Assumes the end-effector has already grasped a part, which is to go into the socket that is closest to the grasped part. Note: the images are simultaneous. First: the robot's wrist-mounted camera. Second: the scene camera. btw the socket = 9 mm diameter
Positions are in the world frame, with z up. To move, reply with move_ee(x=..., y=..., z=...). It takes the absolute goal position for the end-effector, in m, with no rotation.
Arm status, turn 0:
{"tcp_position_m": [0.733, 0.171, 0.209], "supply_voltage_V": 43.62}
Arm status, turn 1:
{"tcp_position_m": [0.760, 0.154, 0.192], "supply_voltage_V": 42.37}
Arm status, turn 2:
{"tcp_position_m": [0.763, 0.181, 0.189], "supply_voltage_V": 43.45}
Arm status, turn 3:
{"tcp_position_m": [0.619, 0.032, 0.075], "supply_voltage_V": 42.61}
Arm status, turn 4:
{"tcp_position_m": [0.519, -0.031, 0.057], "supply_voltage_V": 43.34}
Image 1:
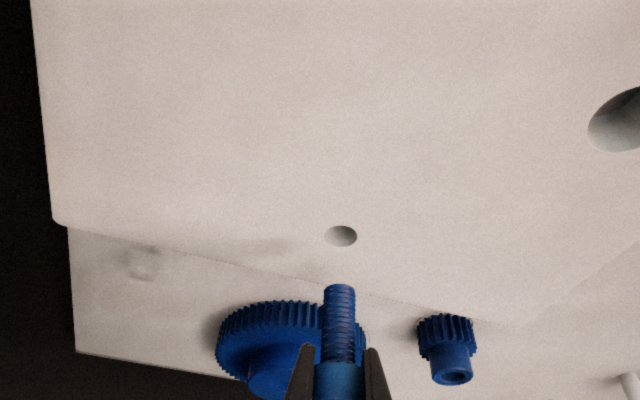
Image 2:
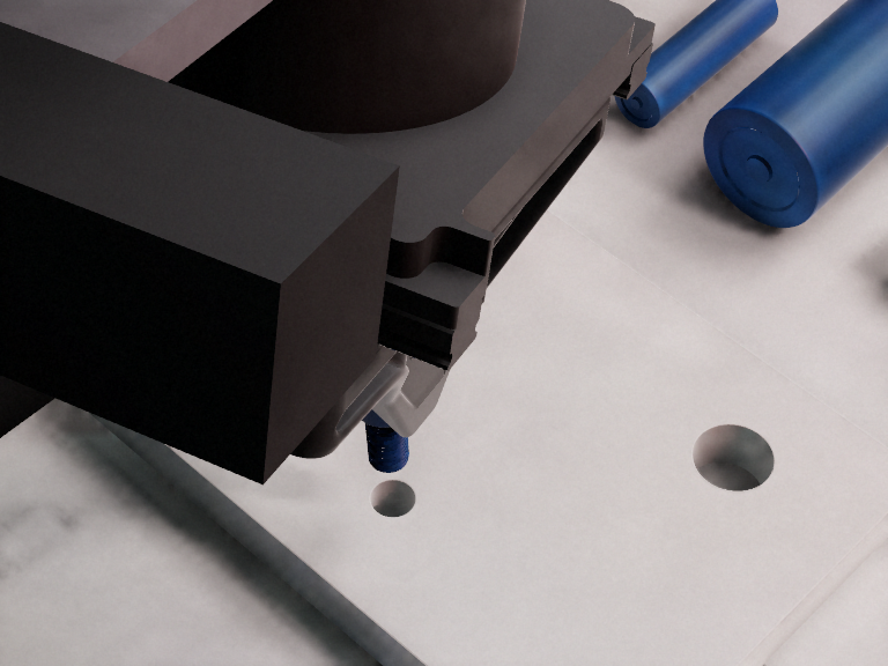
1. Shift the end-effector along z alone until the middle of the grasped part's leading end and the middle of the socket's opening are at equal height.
move_ee(x=0.519, y=-0.031, z=0.041)

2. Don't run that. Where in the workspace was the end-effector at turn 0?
[0.733, 0.171, 0.209]

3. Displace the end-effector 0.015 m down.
move_ee(x=0.519, y=-0.031, z=0.042)
